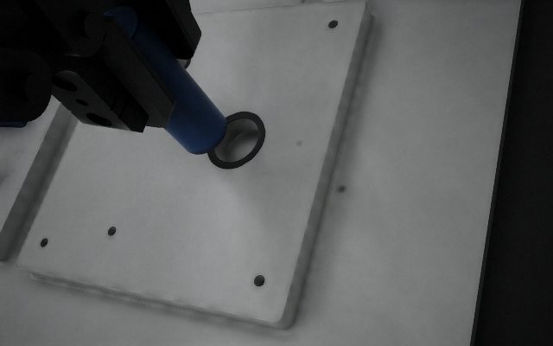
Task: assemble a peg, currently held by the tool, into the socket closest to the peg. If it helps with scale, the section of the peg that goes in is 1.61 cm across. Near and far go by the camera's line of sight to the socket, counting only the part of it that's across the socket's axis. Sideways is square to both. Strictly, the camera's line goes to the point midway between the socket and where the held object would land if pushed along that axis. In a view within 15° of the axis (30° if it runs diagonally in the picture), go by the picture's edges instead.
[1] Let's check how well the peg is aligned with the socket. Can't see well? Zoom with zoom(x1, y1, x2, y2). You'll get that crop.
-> zoom(160, 100, 280, 220)
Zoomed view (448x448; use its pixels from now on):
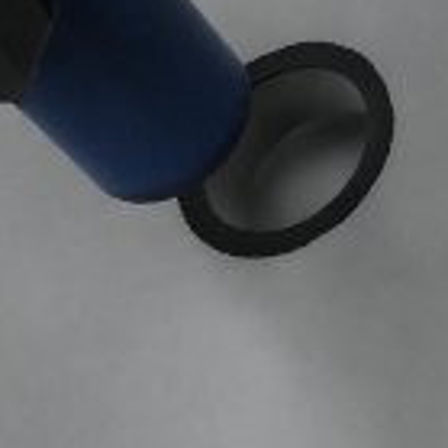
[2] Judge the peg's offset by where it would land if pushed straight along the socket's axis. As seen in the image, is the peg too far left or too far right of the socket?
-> Too far left
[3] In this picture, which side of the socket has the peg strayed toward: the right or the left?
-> It has strayed toward the left.
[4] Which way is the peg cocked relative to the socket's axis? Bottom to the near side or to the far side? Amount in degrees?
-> Far side, 3°
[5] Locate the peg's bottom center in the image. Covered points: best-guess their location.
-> (167, 121)
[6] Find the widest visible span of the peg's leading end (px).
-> 190 px
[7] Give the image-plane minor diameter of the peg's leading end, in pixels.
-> 142 px
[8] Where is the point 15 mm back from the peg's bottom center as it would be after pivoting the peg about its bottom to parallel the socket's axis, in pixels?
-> (70, 26)
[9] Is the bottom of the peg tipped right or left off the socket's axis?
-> Left
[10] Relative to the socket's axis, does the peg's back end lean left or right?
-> Right
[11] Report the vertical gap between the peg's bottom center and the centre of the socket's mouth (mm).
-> 12 mm
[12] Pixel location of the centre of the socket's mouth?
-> (283, 147)
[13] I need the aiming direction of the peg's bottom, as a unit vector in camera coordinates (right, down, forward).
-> [0.35, 0.44, 0.82]
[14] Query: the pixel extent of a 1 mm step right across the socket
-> 11.3
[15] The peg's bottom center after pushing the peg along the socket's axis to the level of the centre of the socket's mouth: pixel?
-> (239, 191)
